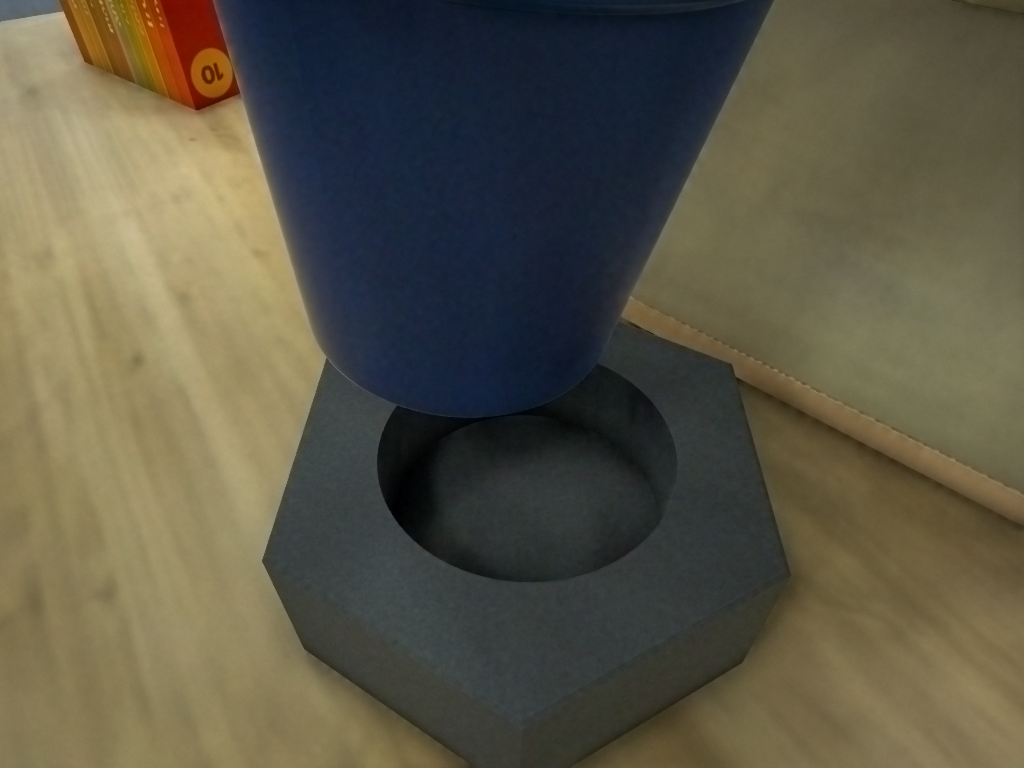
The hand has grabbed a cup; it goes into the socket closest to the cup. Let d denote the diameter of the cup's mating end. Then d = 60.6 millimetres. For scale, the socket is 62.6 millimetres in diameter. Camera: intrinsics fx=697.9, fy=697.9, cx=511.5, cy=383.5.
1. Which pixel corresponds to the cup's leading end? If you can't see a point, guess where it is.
[461, 307]

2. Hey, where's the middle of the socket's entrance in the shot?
[526, 448]

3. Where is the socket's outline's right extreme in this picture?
[674, 444]

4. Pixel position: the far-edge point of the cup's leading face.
[464, 220]

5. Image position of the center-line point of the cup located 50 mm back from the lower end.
[485, 29]

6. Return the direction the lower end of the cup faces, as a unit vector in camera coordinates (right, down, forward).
[-0.12, 0.67, 0.74]

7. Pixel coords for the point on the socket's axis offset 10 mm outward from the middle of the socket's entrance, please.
[527, 416]

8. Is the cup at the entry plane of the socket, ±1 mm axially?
No

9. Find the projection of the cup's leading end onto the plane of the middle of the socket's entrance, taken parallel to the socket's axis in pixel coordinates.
[468, 419]

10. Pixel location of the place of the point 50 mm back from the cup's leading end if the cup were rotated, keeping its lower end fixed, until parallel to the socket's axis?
[443, 20]

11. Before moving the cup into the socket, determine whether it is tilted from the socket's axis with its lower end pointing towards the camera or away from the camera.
Away

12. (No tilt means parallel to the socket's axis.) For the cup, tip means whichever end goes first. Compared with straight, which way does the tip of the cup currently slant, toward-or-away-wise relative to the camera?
Away from the camera

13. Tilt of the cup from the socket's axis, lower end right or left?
Left

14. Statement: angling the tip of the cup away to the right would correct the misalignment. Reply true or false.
true

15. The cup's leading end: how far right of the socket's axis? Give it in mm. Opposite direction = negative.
-12.4

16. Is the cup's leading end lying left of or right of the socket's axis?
Left

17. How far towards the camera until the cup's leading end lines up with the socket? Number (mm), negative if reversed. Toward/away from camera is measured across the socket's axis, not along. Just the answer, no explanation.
8.6

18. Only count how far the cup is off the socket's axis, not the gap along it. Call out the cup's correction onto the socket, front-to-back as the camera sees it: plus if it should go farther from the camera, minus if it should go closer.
-8.6 mm

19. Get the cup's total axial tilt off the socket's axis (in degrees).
7°
